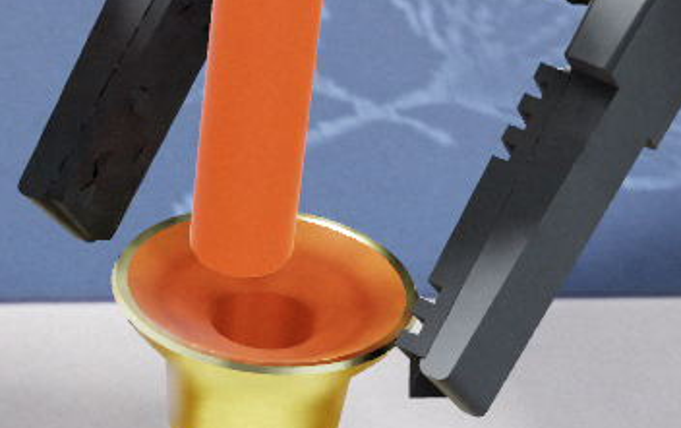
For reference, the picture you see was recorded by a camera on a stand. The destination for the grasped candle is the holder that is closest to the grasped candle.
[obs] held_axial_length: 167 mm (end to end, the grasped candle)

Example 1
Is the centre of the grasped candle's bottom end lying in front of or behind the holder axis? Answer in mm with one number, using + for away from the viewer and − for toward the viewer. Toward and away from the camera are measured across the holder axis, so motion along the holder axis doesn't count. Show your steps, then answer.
Bottom at (240, 250), holder at (267, 283)
Gap along the axis ≈ 6.2 mm
Pushed straight in, it lands at (235, 296)
Its miss has a component of 16.2 px toward the viewer
Scale that way ≈ 4.63 px/mm
Offset = 16.2 / 4.63 = 3.5 mm
=> -3.5
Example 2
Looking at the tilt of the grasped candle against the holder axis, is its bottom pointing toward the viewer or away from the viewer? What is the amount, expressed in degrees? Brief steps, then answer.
Bottom at (240, 250)
20 mm back along its center line: (257, 100)
If it were straight, that would be at (256, 94)
The difference has a component of 5.2 px toward the viewer
At about 4.37 px/mm, that's 5.2 / 4.37 = 1.2 mm
Its top leans asin(1.2 / 20) = 3° that way, so its bottom points away from the viewer
=> 3° away
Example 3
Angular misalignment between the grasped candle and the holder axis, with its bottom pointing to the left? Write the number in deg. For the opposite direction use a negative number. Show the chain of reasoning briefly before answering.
Bottom at (240, 250)
20 mm back along its center line: (257, 100)
If it were straight, that would be at (256, 94)
The difference has a component of 1.2 px to the right
At about 9.29 px/mm, that's 1.2 / 9.29 = 0.1 mm
Its top leans asin(0.1 / 20) = 0° that way
=> 0
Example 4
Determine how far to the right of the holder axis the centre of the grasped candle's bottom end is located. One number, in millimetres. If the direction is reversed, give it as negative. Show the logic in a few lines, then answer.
Bottom at (240, 250), holder at (267, 283)
Gap along the axis ≈ 6.2 mm
Pushed straight in, it lands at (235, 296)
Its miss has a component of 30.2 px to the left
Scale that way ≈ 8.84 px/mm
Offset = 30.2 / 8.84 = 3.4 mm
=> -3.4
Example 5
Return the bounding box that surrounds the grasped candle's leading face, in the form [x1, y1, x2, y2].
[188, 221, 292, 280]
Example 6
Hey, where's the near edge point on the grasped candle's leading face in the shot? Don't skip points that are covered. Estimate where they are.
(237, 280)
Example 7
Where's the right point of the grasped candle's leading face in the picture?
(292, 256)
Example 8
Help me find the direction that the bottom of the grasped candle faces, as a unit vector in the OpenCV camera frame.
[-0.18, 0.79, 0.58]
